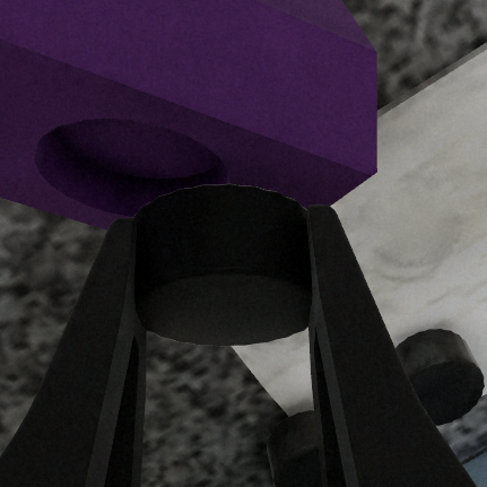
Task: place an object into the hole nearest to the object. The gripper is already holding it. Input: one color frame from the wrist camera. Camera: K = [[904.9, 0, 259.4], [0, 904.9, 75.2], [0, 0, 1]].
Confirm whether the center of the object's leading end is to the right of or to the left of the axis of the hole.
right

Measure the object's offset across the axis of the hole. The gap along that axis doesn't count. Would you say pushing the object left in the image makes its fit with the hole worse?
No

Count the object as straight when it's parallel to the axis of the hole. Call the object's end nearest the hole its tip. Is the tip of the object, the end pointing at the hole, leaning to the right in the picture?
No

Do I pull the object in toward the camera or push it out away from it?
Push it out away from the camera, 10.1 mm.

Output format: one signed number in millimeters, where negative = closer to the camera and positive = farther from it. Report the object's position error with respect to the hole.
-10.1

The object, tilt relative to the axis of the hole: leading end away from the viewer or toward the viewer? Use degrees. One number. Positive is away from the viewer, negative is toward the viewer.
1
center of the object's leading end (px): [223, 227]
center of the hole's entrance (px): [132, 172]
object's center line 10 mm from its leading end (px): [224, 293]
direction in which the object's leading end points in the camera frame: [-0.04, -0.80, 0.60]
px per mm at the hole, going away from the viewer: 3.1
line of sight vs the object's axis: 62°
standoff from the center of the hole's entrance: 12.6 mm
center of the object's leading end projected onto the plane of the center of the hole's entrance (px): [231, 153]
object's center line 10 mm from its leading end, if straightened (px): [216, 293]
